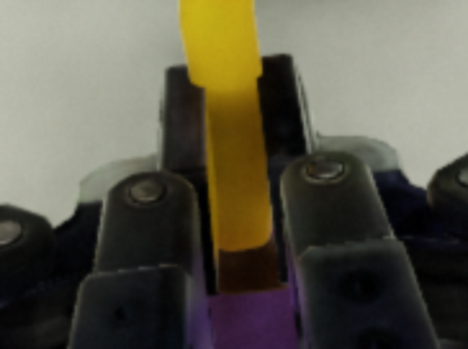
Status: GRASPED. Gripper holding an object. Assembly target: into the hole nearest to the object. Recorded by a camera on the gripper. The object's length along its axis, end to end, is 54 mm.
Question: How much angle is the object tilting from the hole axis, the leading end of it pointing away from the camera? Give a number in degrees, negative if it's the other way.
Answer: 0.0
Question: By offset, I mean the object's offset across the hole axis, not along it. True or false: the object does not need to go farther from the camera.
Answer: True
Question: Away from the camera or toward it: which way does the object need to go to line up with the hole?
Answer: toward
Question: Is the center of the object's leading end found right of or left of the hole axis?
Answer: Left
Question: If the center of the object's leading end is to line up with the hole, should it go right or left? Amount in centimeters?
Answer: Right, 0.2 cm
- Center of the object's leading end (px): (241,238)
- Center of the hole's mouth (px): (253,264)
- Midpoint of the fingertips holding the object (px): (231,112)
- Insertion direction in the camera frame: [0.07, 0.91, 0.42]
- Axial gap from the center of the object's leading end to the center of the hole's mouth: 0.3 cm
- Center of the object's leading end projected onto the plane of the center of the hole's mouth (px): (242,250)
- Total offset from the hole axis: 0.5 cm
